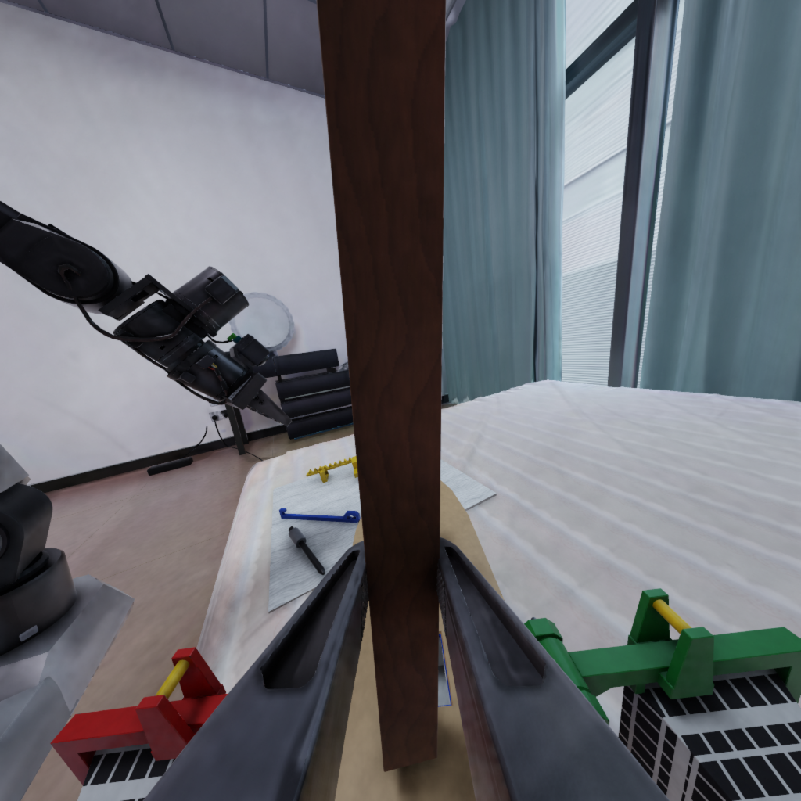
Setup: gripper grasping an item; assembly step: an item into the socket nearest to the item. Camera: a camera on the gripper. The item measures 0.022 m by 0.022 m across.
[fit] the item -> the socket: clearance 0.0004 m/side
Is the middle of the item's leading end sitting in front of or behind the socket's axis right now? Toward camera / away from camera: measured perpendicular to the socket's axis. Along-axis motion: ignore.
In front

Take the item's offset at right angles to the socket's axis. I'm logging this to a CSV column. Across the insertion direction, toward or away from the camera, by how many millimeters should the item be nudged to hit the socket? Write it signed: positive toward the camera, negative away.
-24.0

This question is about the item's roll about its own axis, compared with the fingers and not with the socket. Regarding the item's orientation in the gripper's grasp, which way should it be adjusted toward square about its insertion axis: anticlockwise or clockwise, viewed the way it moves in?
Clockwise

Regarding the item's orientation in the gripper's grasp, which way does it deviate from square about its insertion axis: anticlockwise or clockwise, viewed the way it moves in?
Anticlockwise

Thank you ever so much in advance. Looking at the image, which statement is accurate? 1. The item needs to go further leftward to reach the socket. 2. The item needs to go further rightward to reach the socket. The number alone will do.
2

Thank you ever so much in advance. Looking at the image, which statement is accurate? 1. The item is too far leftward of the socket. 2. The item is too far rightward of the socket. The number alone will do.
1

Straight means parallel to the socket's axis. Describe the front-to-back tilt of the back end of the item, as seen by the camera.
Leaning toward the camera

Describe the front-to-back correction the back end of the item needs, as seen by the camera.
Leaning away from the camera

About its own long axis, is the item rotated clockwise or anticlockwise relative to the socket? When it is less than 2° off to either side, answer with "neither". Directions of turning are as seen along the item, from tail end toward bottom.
Anticlockwise

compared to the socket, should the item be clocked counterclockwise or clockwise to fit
clockwise

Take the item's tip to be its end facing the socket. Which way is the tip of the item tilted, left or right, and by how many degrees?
Left, 5 degrees

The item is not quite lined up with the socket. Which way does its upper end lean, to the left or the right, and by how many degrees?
To the right, 5°
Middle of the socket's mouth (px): (424, 666)
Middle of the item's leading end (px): (406, 725)
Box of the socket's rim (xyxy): [402, 631, 452, 710]
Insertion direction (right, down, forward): [0.13, 0.96, 0.23]
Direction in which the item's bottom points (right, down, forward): [0.03, 0.97, 0.26]

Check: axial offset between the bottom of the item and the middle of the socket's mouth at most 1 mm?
No
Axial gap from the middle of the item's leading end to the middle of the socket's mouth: 11.9 mm
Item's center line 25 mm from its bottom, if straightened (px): (399, 686)
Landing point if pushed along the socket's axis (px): (409, 742)
